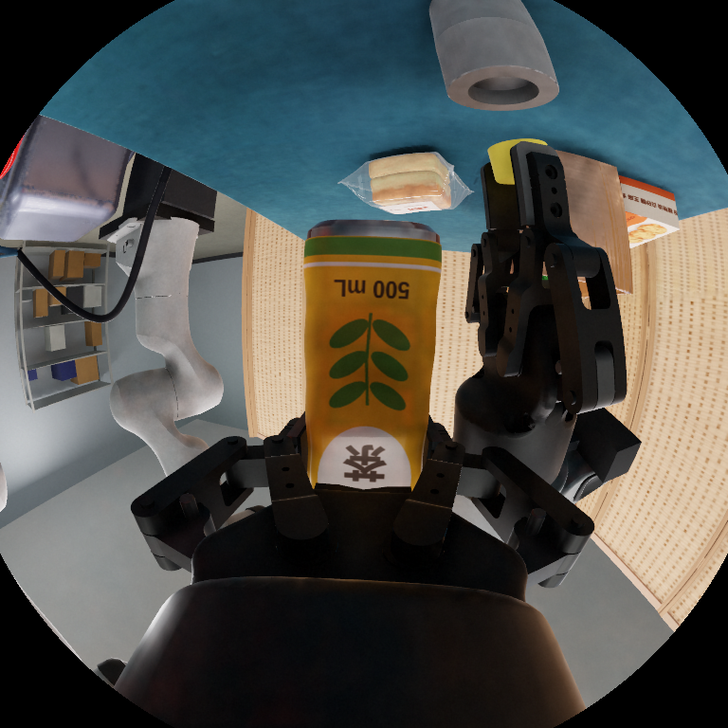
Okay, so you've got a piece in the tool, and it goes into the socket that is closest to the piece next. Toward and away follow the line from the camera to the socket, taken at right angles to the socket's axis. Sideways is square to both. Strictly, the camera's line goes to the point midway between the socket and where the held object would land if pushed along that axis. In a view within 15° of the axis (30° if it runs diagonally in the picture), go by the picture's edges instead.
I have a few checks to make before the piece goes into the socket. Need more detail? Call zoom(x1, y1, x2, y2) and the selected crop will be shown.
zoom(440, 40, 600, 200)
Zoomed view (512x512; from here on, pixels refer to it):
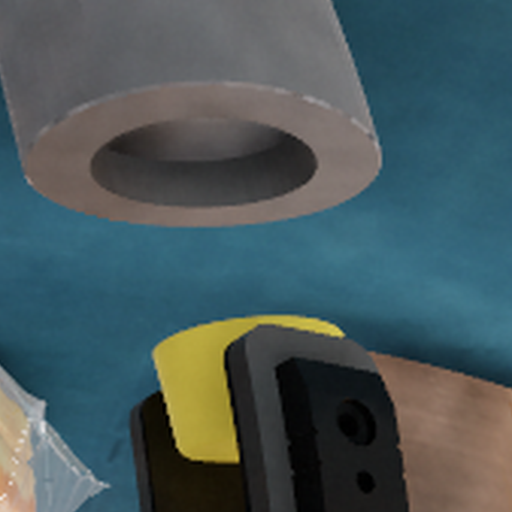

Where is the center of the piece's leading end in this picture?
(247, 343)

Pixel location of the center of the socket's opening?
(203, 167)

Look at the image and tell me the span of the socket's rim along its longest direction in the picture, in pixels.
228 px

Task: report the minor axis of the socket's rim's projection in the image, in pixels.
90 px

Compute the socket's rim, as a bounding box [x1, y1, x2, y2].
[89, 117, 317, 207]

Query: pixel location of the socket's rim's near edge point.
(190, 118)

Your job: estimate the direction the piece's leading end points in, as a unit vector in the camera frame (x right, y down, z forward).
[-0.22, -0.90, -0.39]

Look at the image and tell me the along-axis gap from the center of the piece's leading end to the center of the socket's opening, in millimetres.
32.0 mm

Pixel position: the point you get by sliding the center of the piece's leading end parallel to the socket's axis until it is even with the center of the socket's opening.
(212, 168)

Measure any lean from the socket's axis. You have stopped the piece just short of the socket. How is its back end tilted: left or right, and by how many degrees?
Right, 6°
